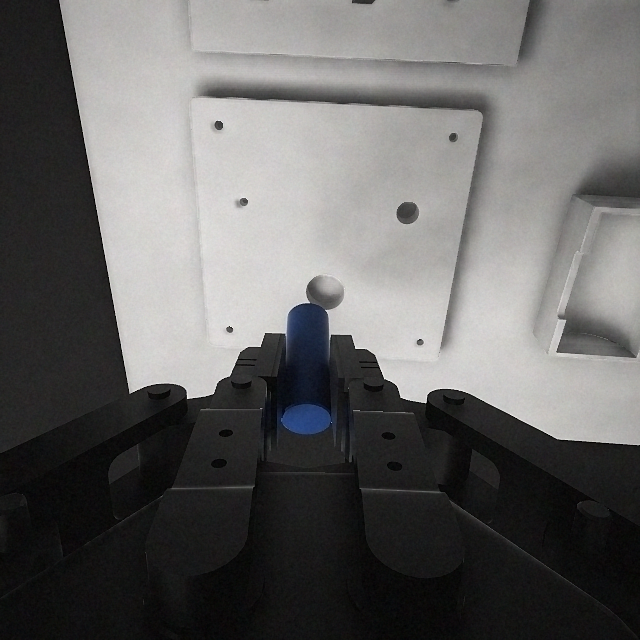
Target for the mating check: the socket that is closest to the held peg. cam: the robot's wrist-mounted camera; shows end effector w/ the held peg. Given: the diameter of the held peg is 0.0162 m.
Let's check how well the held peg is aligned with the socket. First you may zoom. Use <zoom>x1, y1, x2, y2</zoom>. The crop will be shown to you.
<zoom>150, 250, 410, 510</zoom>
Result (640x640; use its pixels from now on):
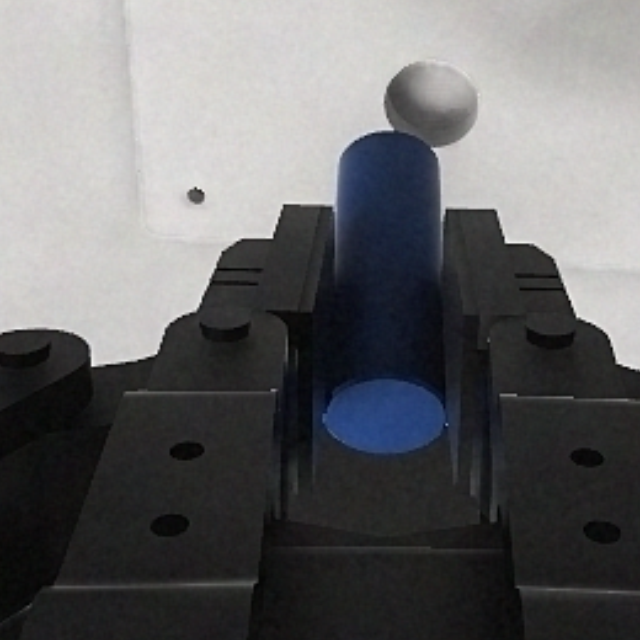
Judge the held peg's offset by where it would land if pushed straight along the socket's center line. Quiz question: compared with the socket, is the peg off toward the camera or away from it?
Toward it
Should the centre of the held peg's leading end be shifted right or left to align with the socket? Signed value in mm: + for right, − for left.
5.5
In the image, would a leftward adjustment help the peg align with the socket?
No
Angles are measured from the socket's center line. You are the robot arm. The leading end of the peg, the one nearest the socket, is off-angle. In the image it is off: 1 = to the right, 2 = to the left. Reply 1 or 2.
2
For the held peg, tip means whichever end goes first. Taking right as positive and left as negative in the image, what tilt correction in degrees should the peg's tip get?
6°
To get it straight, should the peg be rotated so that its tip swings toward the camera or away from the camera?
Away from the camera
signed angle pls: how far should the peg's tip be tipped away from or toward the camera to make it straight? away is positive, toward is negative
+12°
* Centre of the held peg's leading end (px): [388, 168]
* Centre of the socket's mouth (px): [431, 104]
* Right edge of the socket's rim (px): [478, 112]
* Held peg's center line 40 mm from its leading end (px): [386, 363]
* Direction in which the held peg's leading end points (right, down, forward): [-0.01, -0.65, 0.76]
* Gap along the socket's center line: 29.5 mm
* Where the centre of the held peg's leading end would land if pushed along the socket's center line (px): [402, 94]
